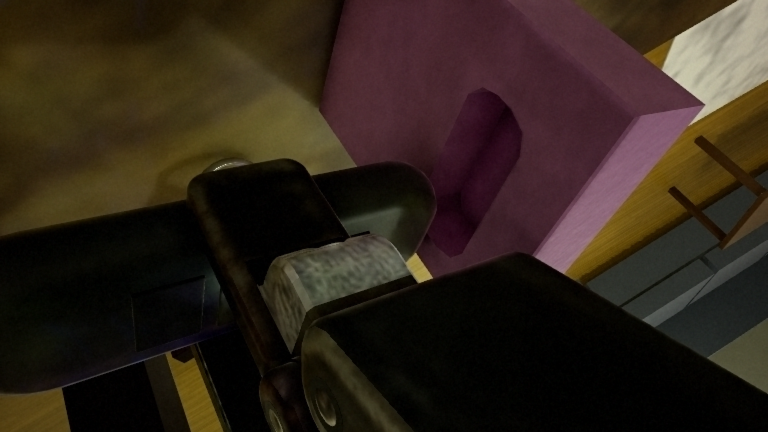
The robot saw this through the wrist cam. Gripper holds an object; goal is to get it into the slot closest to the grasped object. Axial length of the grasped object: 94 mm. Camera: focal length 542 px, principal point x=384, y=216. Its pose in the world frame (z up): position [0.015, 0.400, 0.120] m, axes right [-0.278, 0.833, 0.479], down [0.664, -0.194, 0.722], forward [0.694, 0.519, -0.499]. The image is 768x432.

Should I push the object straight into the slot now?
Not yet. Move the object 6.0 mm up in the image and 17.6 mm toward the camera. Then guide it straight in.
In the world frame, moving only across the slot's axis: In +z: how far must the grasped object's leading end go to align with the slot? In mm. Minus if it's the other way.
+5.6
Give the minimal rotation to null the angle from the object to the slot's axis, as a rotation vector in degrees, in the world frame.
[1, 0, 0]
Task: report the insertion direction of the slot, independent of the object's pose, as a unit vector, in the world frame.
[0.00, 1.00, 0.00]
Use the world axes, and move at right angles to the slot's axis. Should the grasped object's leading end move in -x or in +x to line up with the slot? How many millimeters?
17.8 mm -x
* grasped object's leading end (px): x=421, y=216
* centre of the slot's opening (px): x=463, y=179
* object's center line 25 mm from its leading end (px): x=332, y=239
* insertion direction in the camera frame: [0.83, -0.19, 0.52]
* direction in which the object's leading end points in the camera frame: [0.82, -0.21, 0.53]
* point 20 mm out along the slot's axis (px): x=388, y=195
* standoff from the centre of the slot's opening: 1.0 mm
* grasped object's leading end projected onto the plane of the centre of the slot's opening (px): x=424, y=215
